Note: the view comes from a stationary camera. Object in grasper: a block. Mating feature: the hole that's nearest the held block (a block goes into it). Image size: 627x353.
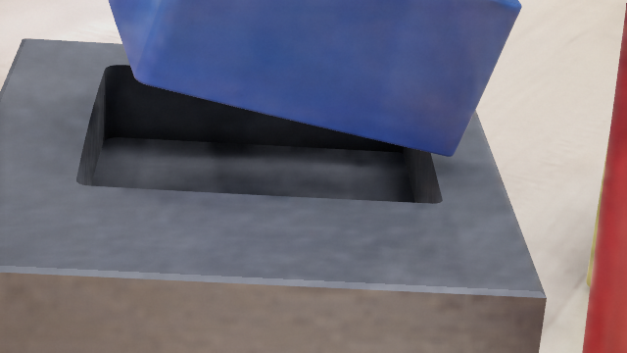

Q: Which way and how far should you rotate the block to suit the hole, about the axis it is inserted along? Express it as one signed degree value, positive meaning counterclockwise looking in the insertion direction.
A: -13°
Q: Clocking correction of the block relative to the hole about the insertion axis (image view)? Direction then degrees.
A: CW 13 deg
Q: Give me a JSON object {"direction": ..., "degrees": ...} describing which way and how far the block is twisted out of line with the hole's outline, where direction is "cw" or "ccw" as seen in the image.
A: {"direction": "ccw", "degrees": 13}
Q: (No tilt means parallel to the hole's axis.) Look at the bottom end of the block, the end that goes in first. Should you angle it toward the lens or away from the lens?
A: toward
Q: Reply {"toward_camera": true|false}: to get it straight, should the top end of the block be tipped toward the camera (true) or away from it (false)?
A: {"toward_camera": false}
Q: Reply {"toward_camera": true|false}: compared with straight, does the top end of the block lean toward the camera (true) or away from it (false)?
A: {"toward_camera": true}
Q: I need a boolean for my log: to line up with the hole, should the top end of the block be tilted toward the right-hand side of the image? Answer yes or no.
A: no
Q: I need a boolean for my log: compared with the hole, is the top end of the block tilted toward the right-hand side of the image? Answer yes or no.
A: yes
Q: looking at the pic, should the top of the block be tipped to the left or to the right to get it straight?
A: left
